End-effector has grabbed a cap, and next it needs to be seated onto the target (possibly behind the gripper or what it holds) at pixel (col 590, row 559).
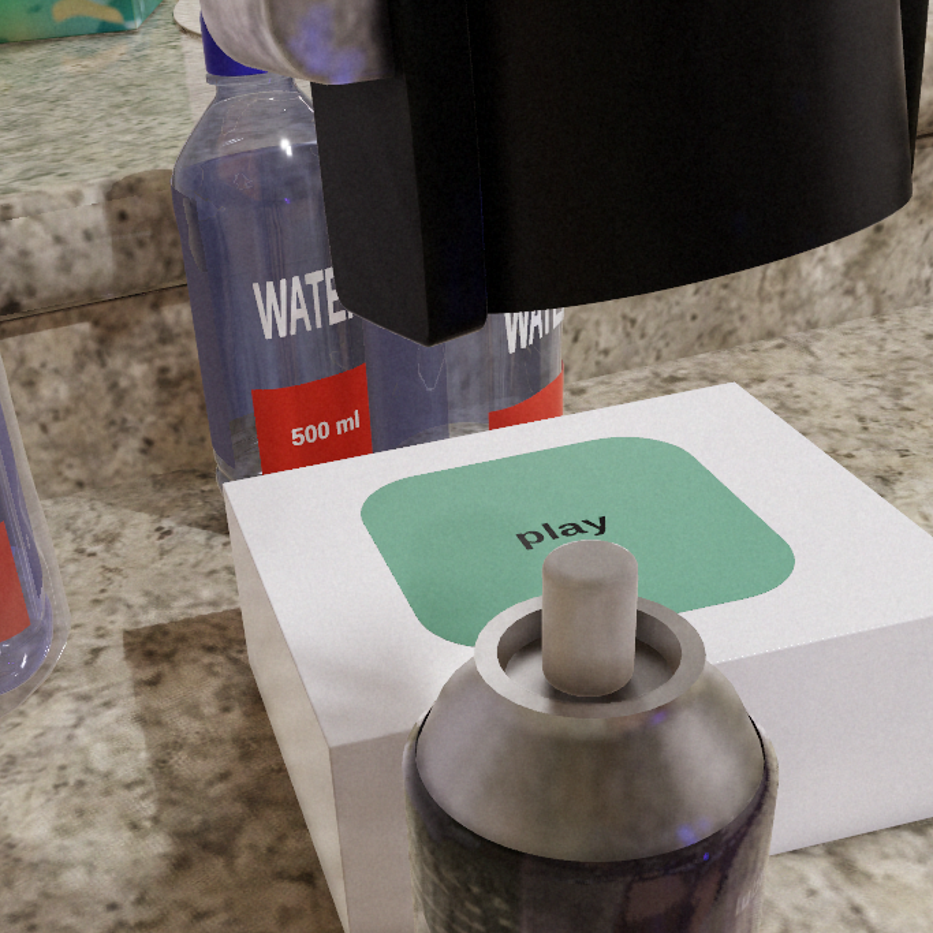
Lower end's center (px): (660, 245)
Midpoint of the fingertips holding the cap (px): (632, 273)
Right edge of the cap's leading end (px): (909, 188)
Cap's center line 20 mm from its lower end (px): (632, 54)
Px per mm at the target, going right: 8.1
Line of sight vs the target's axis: 59°
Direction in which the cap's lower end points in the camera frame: [0.26, 0.88, 0.40]
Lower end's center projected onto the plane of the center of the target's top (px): (645, 543)
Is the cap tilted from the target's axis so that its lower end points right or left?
Right
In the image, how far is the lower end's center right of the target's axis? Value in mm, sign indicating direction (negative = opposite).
6.7
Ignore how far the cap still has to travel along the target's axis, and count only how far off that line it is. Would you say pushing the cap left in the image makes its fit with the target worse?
No
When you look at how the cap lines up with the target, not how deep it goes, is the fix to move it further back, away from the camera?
No
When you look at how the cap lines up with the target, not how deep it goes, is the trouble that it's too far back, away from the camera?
Yes
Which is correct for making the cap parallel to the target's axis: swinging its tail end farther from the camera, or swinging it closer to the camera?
Closer
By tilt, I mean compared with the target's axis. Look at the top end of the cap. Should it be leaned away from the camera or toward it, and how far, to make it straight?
Toward the camera, 9 degrees
